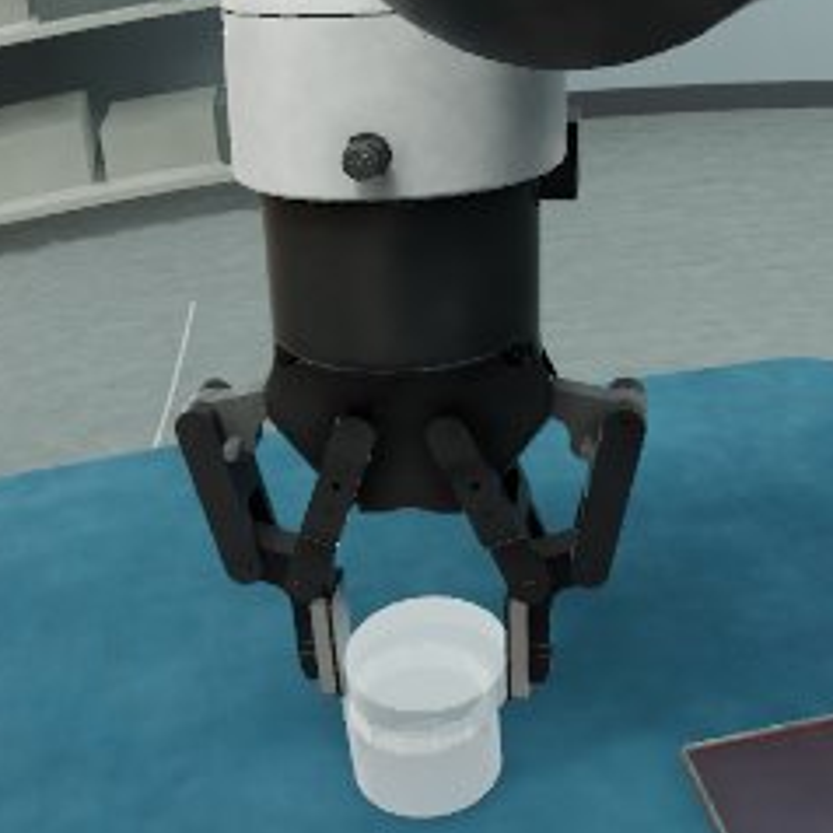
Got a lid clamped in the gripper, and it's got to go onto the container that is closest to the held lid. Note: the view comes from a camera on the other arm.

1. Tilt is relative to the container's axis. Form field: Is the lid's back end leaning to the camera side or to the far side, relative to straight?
The back end leans 6° to the camera side.

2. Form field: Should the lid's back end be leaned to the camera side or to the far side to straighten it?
The back end should be leaned 6° to the far side.
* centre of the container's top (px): (418, 688)
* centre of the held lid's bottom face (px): (430, 678)
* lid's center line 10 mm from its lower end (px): (427, 656)
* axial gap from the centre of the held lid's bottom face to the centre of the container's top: 5 mm
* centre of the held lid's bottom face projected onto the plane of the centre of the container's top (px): (431, 689)
